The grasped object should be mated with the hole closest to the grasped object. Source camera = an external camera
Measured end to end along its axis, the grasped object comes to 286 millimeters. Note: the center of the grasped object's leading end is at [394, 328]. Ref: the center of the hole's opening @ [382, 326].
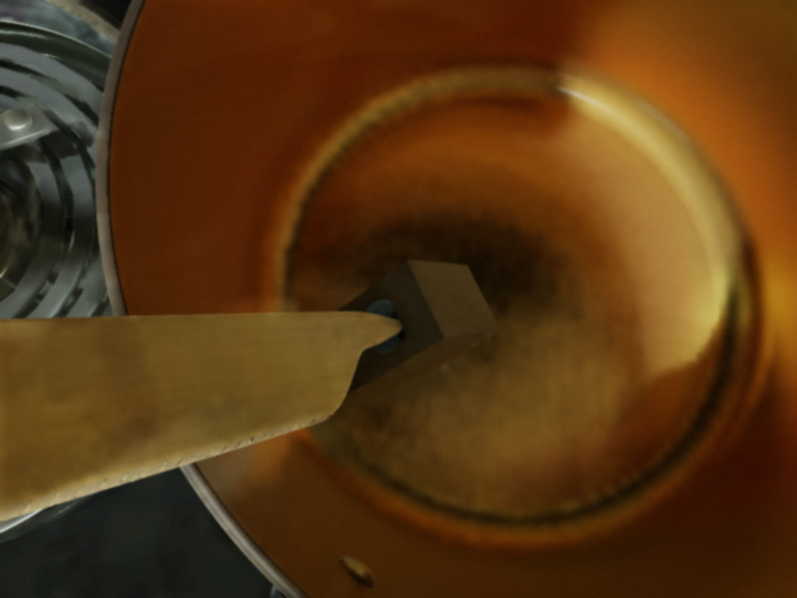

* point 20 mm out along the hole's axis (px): [334, 330]
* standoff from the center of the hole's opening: 0.14 cm
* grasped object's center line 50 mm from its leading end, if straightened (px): [245, 342]
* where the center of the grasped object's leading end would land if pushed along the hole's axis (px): [397, 328]

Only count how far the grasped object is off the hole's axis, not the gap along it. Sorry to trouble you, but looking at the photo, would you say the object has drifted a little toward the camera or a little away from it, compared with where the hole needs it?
toward

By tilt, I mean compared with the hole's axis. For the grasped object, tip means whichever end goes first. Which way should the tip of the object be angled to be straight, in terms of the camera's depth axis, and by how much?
Toward the camera, 6°

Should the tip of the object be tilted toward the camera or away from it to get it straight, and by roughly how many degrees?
Toward the camera, 6°
